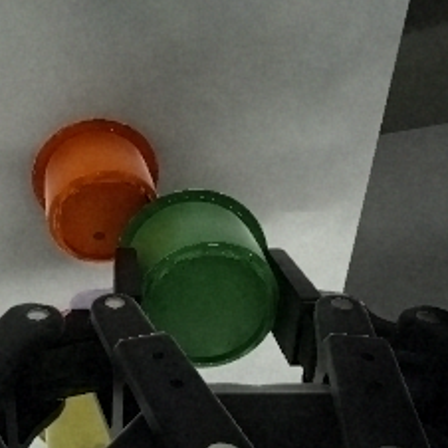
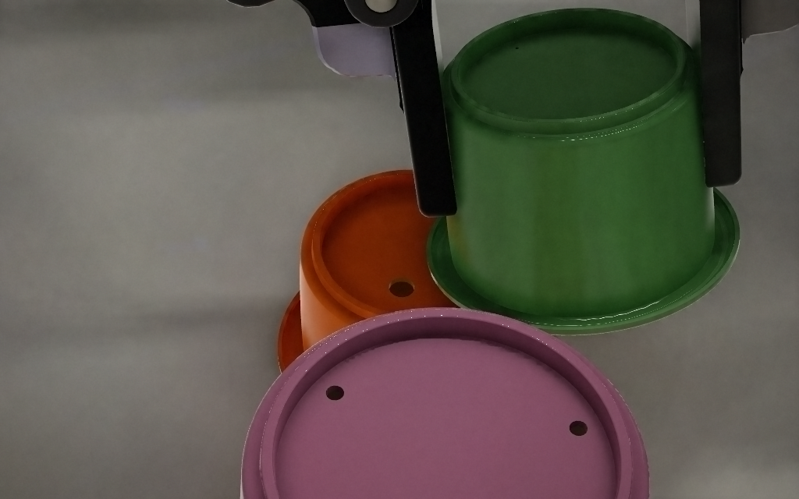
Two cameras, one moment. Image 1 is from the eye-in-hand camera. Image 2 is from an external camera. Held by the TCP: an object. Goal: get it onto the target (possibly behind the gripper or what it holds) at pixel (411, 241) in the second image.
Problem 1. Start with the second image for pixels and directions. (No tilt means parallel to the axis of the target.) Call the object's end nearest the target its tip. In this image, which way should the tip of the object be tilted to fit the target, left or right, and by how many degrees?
Left, 9.3 degrees
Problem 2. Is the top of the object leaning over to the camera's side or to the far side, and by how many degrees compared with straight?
To the far side, 14.9 degrees.
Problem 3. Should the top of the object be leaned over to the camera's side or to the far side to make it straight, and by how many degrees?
To the camera's side, 14.9 degrees.
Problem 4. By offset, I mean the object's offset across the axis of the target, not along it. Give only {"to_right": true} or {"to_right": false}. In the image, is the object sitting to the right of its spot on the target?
{"to_right": true}
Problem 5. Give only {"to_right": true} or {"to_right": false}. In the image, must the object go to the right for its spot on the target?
{"to_right": false}
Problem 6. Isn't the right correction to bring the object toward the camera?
No
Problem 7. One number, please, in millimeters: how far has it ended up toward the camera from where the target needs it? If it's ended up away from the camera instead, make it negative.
+7 mm
